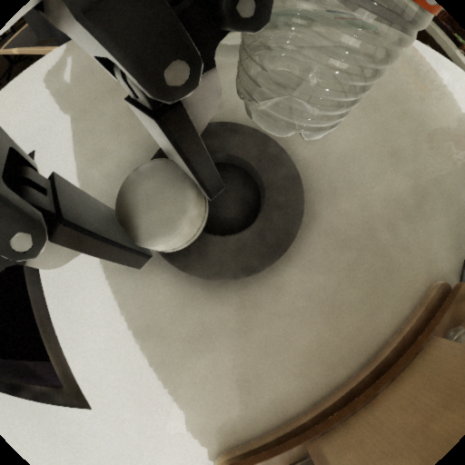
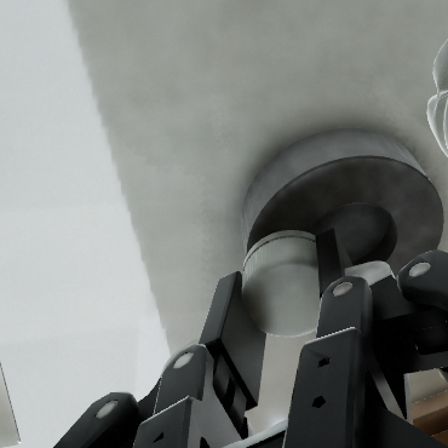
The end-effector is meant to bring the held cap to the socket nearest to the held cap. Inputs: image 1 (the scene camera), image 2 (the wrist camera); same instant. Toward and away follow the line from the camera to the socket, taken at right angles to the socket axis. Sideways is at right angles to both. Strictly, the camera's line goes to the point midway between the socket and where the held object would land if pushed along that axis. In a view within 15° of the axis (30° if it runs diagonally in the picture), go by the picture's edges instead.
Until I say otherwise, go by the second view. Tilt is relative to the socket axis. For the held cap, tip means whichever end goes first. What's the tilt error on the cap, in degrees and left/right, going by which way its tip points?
6.6° right

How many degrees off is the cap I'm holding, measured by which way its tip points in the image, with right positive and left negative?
6.6°

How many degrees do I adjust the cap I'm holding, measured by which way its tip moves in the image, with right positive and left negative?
-6.6°

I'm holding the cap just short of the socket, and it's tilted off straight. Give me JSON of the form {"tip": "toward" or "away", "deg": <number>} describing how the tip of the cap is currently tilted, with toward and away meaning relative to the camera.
{"tip": "away", "deg": 8.6}

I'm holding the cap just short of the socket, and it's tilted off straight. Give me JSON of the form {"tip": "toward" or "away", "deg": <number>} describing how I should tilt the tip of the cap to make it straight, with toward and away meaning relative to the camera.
{"tip": "toward", "deg": 8.6}

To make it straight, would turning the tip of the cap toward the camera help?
Yes

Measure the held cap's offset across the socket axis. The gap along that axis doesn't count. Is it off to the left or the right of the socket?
left
